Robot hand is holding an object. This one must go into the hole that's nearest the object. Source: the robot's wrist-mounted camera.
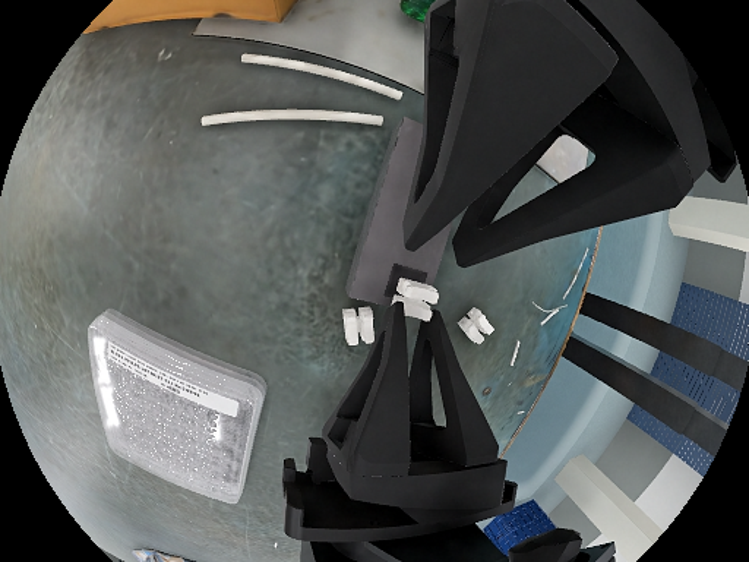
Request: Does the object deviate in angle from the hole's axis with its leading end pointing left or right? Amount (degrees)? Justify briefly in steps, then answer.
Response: Leading end at (411, 296)
10 mm back along its center line: (417, 302)
If it were straight, that would be at (417, 301)
The difference has a component of 0.2 px left
At about 1.83 px/mm, that's 0.2 / 1.83 = 0.1 mm
Its rear end leans asin(0.1 / 10) = 1° that way, so its leading end points right
Final answer: 1° right

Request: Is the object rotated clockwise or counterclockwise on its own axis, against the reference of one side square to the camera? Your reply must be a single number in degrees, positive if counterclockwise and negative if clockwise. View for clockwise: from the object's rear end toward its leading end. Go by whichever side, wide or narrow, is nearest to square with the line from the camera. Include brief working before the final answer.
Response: Across its leading end, its midline runs from (405, 310) to (416, 281)
Square to the camera, that would run from (400, 307) to (421, 284)
So it's rolled about 27° counterclockwise
Final answer: 27

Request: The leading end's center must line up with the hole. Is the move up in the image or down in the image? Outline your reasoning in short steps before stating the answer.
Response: Leading end at (411, 296), hole at (406, 284)
Gap along the axis ≈ 2.6 mm
Pushed straight in, it lands at (409, 294)
Its miss has a component of 10.7 px down in the image
Scale that way ≈ 1.75 px/mm
Offset = 10.7 / 1.75 = 6.1 mm
Final answer: Up

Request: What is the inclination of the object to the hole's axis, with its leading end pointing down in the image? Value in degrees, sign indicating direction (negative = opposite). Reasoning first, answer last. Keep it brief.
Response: Leading end at (411, 296)
10 mm back along its center line: (417, 302)
If it were straight, that would be at (417, 301)
The difference has a component of 0.4 px down in the image
At about 1.86 px/mm, that's 0.4 / 1.86 = 0.2 mm
Its rear end leans asin(0.2 / 10) = 1° that way, so its leading end points up in the image
Final answer: -1

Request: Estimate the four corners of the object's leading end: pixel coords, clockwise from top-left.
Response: (399, 277), (431, 285), (421, 313), (389, 306)

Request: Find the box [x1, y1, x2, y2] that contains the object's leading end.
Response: [389, 277, 431, 313]

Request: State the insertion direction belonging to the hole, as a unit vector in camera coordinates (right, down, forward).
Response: [-0.20, -0.23, 0.95]

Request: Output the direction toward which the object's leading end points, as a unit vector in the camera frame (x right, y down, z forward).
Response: [-0.19, -0.25, 0.95]

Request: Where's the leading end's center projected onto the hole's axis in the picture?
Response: (407, 285)
